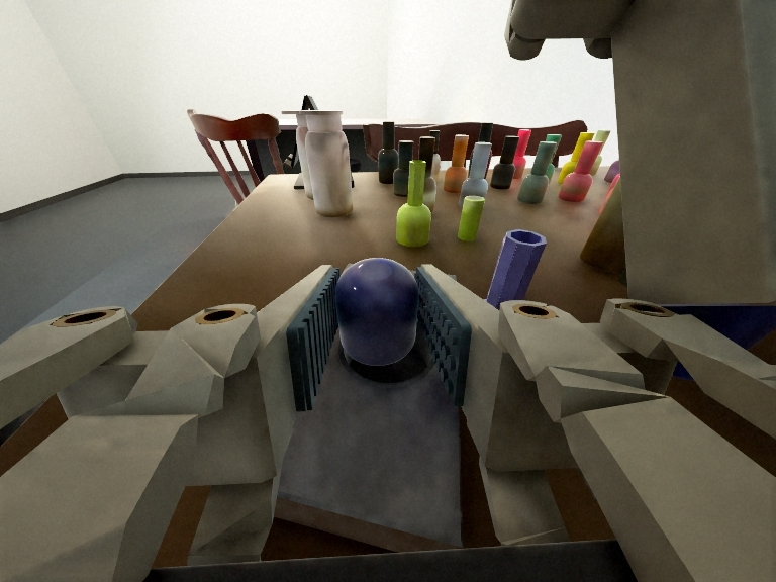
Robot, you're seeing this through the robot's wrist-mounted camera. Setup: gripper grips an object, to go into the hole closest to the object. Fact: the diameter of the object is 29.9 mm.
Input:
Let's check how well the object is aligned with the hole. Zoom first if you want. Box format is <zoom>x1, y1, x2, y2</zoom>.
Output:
<zoom>290, 230, 500, 440</zoom>
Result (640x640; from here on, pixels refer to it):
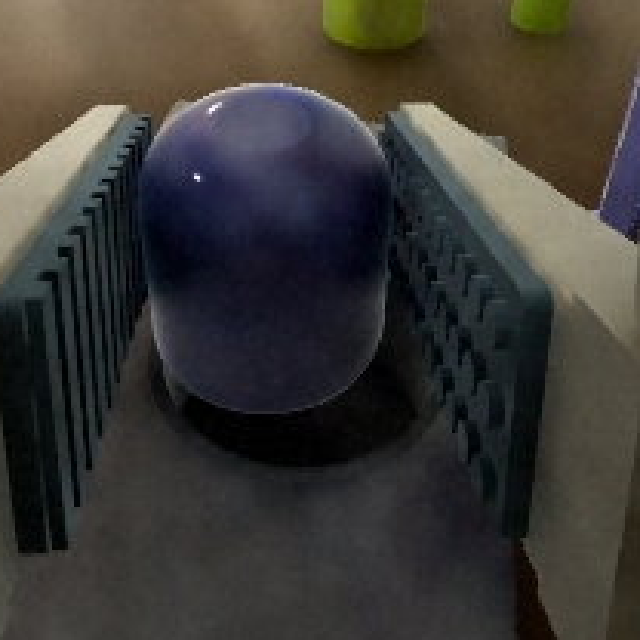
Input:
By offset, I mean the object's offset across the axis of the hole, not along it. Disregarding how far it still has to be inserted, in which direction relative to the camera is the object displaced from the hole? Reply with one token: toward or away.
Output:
away
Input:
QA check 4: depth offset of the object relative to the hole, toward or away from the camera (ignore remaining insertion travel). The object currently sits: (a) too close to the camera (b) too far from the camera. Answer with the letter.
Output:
b
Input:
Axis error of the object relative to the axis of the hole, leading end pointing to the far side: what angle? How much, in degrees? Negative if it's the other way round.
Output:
4
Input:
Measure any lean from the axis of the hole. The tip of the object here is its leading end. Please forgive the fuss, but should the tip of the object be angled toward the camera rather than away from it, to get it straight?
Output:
Yes
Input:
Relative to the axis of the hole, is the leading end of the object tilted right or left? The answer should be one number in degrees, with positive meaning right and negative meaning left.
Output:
0
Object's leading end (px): [268, 322]
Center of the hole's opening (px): [300, 346]
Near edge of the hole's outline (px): [303, 467]
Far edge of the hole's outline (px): [298, 255]
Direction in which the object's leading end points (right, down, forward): [-0.01, 0.76, 0.65]
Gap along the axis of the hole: 0.9 mm
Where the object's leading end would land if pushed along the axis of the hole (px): [269, 327]
